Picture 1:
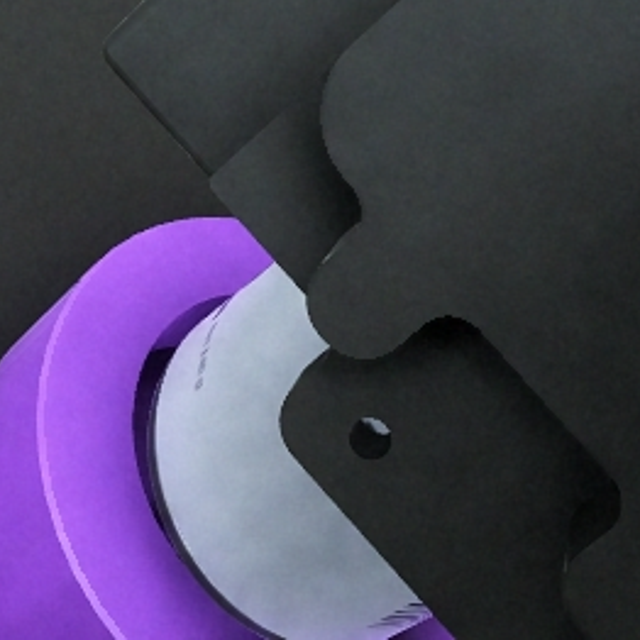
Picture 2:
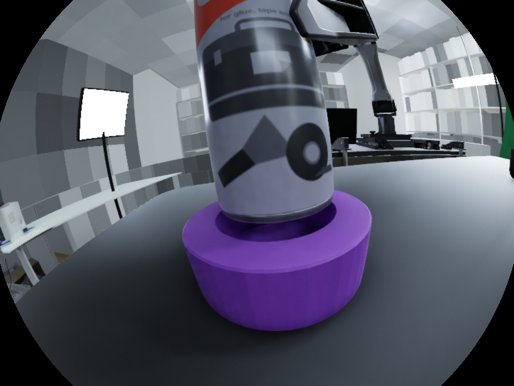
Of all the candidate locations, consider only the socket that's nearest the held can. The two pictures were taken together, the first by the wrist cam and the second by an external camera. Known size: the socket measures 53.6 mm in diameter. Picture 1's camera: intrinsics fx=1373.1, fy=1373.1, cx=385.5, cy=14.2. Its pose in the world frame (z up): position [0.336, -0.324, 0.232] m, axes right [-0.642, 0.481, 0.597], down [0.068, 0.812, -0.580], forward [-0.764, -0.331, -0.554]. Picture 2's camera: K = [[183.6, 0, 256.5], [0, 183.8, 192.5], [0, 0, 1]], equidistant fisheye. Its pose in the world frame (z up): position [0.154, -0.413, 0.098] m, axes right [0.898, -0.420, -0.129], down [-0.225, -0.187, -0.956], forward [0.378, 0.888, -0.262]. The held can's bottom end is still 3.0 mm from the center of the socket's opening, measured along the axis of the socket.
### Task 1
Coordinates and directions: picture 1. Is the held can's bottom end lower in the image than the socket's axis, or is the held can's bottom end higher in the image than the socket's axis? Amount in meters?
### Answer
Lower, 0.0029 m
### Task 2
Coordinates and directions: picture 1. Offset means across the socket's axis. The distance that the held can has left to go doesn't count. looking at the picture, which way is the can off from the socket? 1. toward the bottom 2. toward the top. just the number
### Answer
1
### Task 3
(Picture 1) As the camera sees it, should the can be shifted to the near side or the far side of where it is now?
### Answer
the far side
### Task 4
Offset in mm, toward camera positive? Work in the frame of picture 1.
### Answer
3.8 mm
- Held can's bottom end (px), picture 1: [295, 473]
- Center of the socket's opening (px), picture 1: [288, 453]
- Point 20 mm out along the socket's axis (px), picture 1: [365, 397]
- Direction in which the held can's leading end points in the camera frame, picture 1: [-0.61, 0.57, 0.55]
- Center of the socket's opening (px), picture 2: [275, 210]
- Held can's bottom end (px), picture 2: [276, 200]
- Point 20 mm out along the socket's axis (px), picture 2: [270, 165]
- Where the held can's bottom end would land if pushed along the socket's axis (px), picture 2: [277, 206]
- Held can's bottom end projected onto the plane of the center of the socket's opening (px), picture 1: [283, 481]
